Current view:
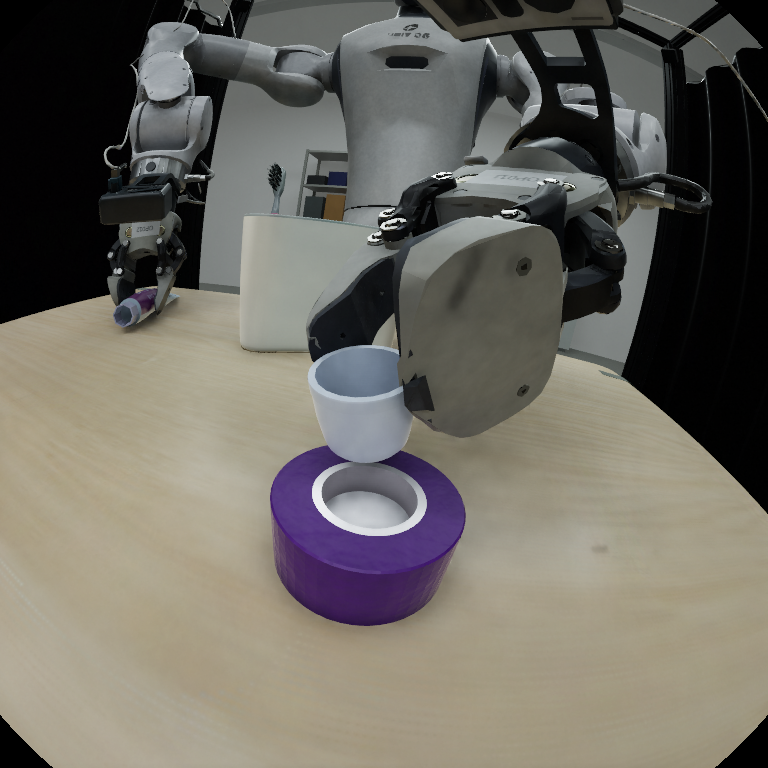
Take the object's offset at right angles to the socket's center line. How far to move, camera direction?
10.6 mm toward the camera.
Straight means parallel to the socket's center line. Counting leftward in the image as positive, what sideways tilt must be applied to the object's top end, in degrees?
-9°
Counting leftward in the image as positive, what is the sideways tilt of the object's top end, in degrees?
9°
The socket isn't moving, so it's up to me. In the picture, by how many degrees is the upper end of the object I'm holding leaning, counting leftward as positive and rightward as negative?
9°
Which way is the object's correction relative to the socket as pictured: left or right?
Right
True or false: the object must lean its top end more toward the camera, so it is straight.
False
